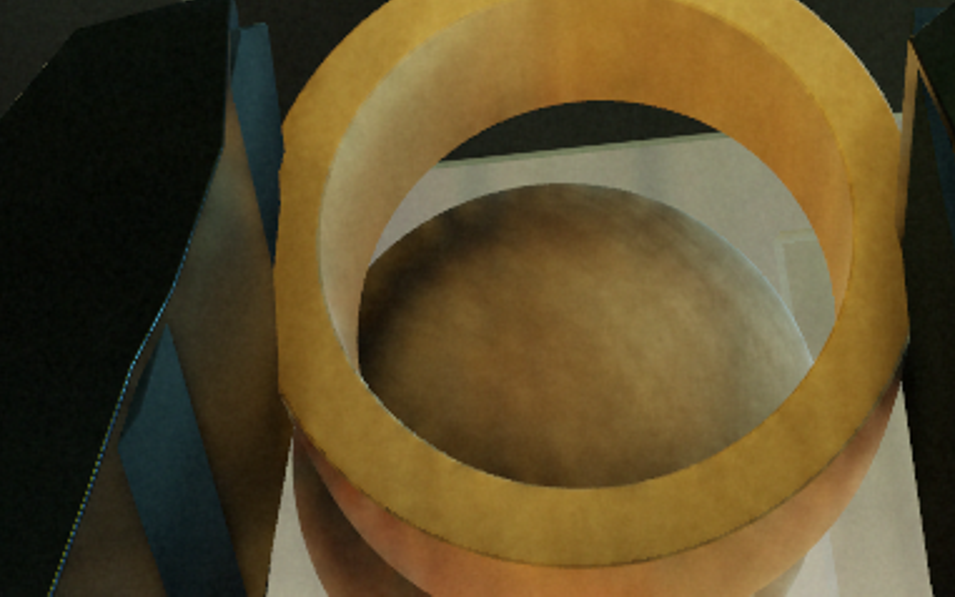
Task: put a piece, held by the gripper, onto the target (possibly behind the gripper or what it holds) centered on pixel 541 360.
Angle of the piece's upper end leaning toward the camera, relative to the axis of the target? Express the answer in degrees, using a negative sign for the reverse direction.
-4
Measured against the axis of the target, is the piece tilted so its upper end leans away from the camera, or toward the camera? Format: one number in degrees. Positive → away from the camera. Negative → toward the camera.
4
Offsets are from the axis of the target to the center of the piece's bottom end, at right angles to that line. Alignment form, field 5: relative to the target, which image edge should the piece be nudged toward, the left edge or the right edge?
Left edge
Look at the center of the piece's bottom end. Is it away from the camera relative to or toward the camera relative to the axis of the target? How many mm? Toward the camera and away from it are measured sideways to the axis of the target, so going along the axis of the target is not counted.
0 mm
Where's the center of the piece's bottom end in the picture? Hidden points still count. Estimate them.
[596, 313]
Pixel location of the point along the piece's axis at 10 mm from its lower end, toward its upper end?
[589, 251]
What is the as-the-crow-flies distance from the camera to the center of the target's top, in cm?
13.3 cm
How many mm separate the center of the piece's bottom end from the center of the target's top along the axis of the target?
8 mm
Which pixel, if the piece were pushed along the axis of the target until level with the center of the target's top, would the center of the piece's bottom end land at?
[599, 349]
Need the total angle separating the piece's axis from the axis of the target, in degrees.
4
